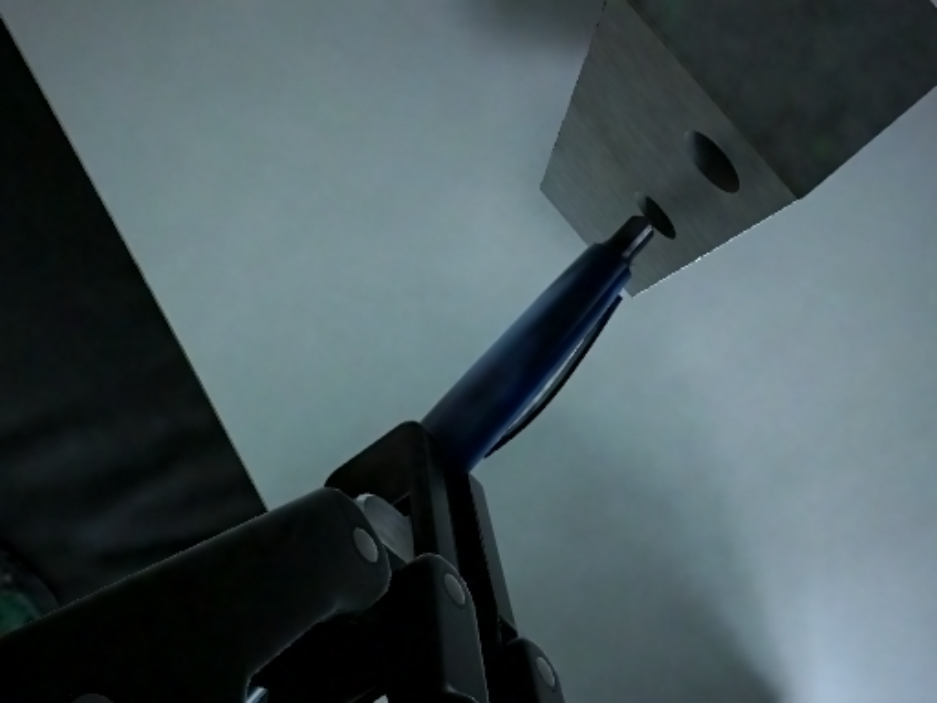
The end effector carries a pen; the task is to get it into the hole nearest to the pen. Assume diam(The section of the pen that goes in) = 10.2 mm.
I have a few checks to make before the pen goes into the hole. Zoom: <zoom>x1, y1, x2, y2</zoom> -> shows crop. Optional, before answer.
<zoom>420, 110, 670, 360</zoom>
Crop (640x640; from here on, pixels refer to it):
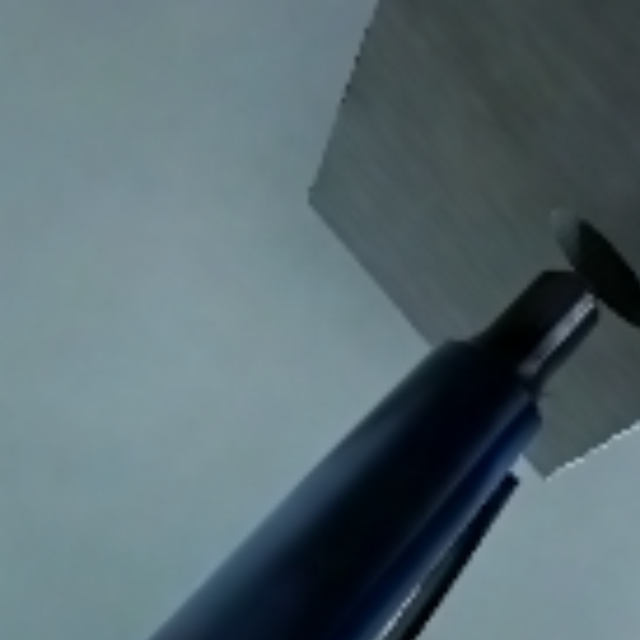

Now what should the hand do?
Tilt the pen's back end 8 degrees toward the top of the picture and 8 degrees away from the viewer, pivoting on its leading end. Shift the pen 3.8 mm away from the viewer. Then guide it straight in.

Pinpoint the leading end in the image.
(581, 284)

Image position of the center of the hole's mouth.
(602, 269)

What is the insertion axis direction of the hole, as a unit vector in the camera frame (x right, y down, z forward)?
[0.77, -0.64, 0.03]

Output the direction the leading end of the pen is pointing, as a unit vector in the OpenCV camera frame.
[0.66, -0.73, 0.18]

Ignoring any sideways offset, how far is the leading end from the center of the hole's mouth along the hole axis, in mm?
3.0 mm

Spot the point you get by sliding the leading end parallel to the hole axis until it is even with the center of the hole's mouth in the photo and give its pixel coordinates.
(612, 258)

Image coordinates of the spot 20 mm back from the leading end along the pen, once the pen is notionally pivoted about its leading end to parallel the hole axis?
(380, 452)

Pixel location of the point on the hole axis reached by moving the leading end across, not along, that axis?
(572, 294)

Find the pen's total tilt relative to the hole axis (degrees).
11
